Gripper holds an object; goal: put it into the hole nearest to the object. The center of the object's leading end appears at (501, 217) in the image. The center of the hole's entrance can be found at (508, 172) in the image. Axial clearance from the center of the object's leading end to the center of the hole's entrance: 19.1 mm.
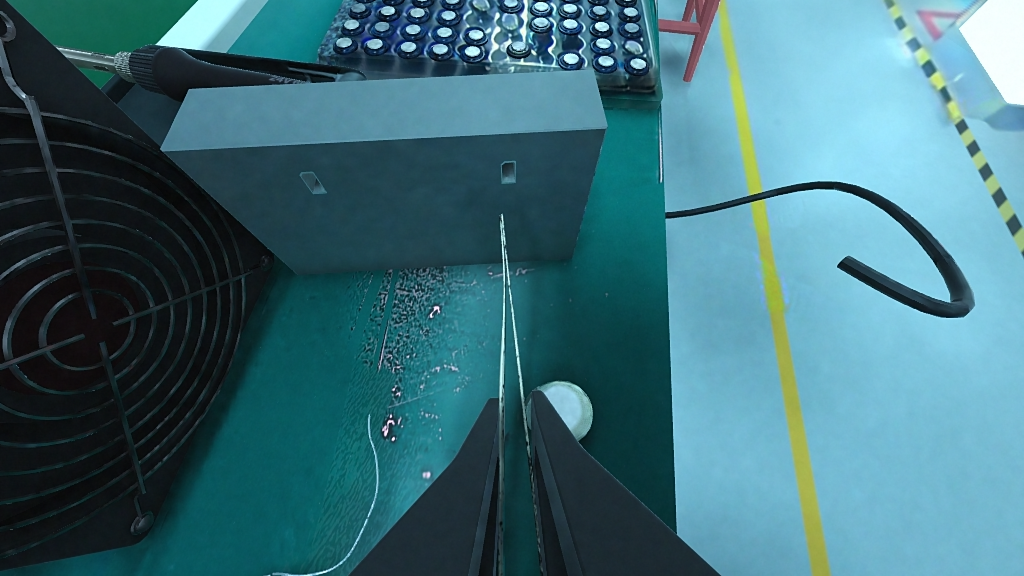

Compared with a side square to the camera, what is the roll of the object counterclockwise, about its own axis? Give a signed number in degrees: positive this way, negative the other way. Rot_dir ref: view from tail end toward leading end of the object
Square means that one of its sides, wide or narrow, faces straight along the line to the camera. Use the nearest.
1.9
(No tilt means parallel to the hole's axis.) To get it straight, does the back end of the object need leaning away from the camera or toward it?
Toward the camera
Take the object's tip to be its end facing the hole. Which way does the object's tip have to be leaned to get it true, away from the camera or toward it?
Away
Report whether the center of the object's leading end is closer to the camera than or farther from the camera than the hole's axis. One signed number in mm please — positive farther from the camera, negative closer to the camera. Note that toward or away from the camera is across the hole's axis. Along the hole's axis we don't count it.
-0.4
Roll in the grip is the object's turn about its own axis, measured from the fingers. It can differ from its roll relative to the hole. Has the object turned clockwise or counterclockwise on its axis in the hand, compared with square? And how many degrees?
Counterclockwise, 1.6°
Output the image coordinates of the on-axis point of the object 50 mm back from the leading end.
(510, 375)
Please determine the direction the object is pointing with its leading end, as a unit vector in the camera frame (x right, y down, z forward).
[-0.06, -0.98, 0.17]
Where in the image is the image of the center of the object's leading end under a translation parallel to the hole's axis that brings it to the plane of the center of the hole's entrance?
(498, 172)
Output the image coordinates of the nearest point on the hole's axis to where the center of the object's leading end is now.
(512, 217)
